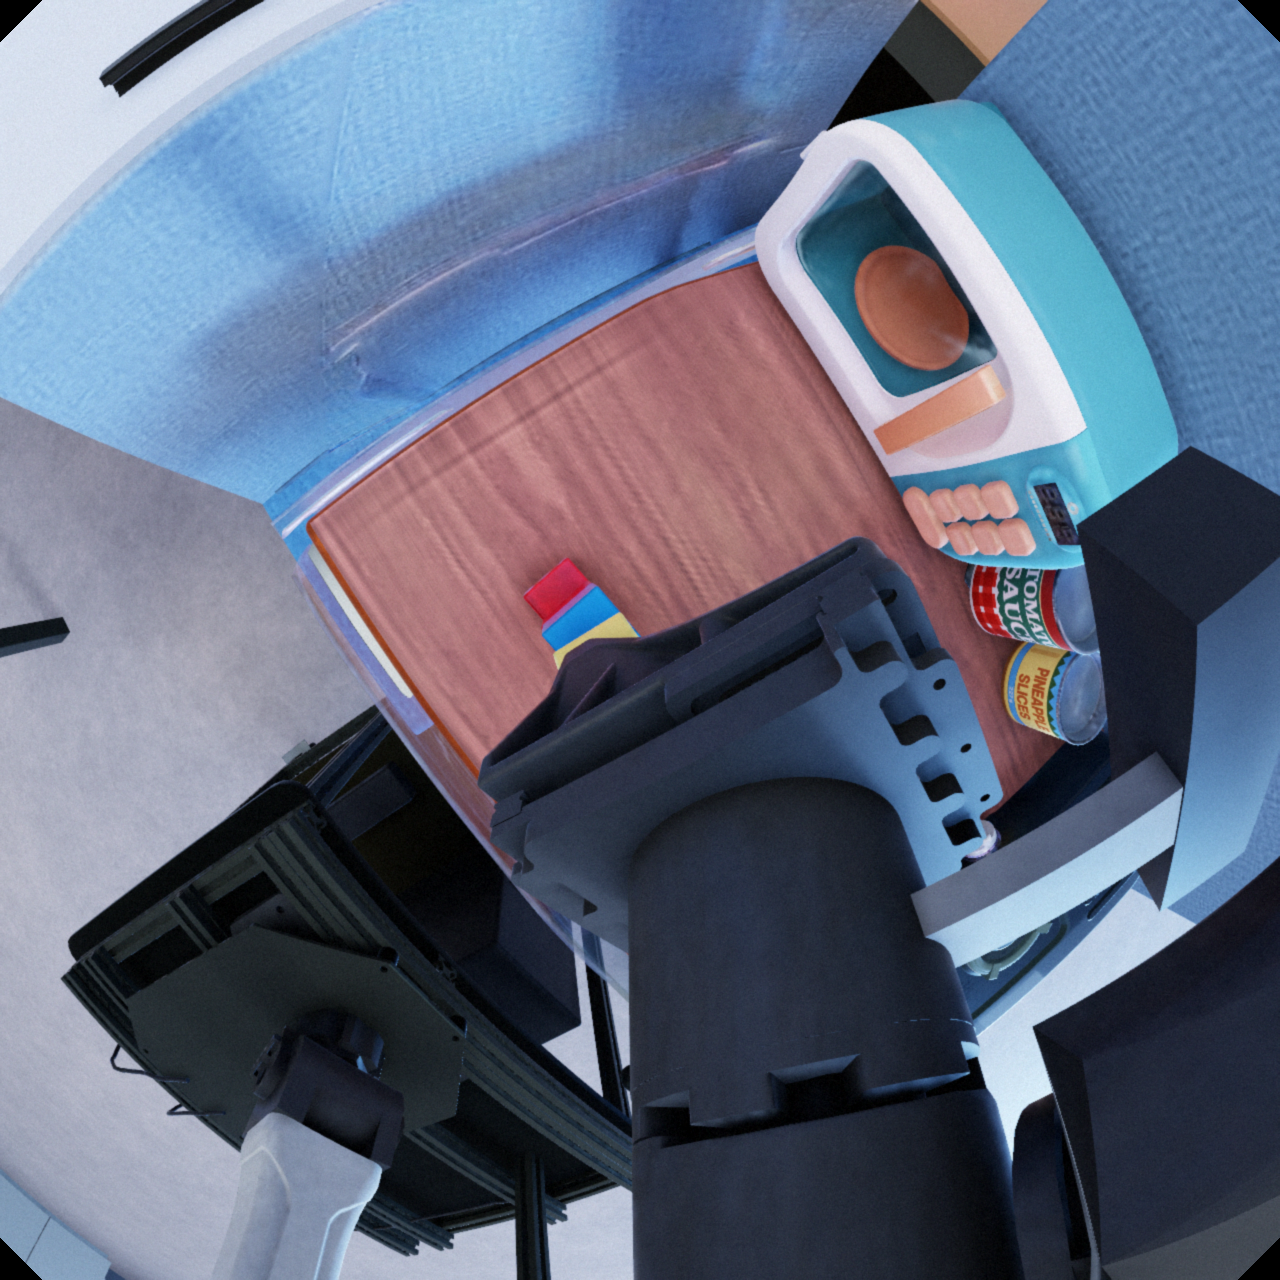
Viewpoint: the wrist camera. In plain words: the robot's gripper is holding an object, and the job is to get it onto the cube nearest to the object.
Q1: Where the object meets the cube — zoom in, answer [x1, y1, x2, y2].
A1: [460, 530, 690, 760]
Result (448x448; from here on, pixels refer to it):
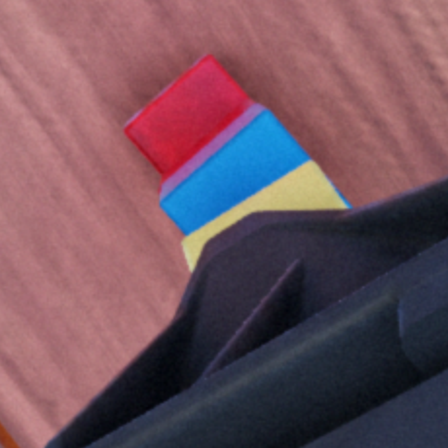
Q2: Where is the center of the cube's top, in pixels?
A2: [260, 210]
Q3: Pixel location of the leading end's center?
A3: [285, 259]
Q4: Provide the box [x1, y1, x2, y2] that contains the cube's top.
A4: [155, 106, 363, 313]
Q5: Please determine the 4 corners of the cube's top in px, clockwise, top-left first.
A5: [155, 203], [267, 106], [363, 218], [253, 313]
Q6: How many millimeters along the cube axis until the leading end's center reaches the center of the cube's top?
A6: Unclear from nearly end-on: about 0 to 21 mm. A look from the side would help.
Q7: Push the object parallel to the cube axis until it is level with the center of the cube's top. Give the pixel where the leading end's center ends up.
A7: [280, 249]
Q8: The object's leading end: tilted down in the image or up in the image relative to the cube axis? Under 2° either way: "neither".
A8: Up
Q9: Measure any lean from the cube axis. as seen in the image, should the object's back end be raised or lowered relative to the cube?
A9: it should be raised.
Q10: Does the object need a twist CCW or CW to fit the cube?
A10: It needs an 8° twist CCW.
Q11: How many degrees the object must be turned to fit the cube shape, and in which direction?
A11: 8° counterclockwise
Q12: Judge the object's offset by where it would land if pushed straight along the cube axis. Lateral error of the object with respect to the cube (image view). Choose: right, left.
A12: Right
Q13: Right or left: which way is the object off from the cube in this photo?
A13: It's off to the right.
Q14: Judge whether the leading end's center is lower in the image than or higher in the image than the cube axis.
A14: Lower
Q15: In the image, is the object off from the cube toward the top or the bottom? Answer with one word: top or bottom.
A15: bottom
